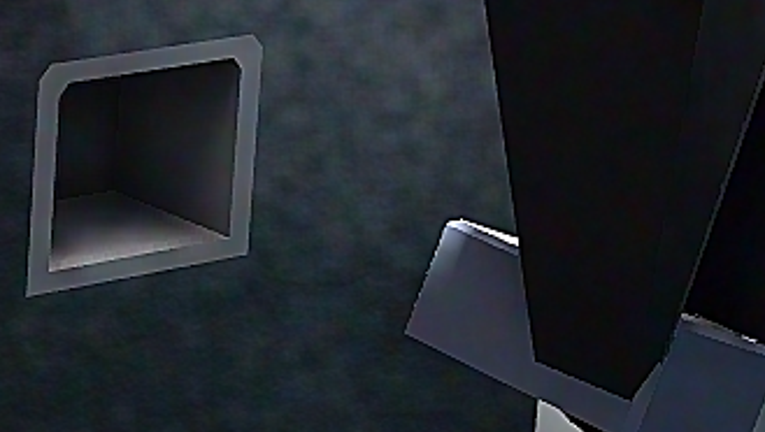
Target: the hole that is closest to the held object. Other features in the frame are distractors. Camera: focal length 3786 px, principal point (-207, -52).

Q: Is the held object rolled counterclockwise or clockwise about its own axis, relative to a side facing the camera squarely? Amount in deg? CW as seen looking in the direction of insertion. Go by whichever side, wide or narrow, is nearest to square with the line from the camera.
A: 5° counterclockwise

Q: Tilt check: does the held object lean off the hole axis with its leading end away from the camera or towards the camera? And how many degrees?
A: 2° away

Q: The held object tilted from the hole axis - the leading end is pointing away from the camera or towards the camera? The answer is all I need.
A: away

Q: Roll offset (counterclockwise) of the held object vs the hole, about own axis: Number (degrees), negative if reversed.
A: -21

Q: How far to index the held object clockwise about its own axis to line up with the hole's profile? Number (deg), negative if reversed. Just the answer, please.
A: -21

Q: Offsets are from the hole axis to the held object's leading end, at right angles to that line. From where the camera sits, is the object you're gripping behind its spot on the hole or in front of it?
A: Behind

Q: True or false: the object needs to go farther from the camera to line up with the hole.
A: False

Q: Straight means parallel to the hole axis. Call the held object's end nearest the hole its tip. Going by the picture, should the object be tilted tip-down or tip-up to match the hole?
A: tip-down
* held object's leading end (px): (478, 290)
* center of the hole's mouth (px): (146, 162)
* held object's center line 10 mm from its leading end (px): (592, 343)
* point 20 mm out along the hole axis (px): (364, 249)
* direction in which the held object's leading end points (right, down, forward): [-0.52, -0.24, 0.82]
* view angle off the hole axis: 44°

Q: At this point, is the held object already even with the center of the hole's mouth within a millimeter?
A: no
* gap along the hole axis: 19.7 mm
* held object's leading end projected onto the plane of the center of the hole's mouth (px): (262, 204)
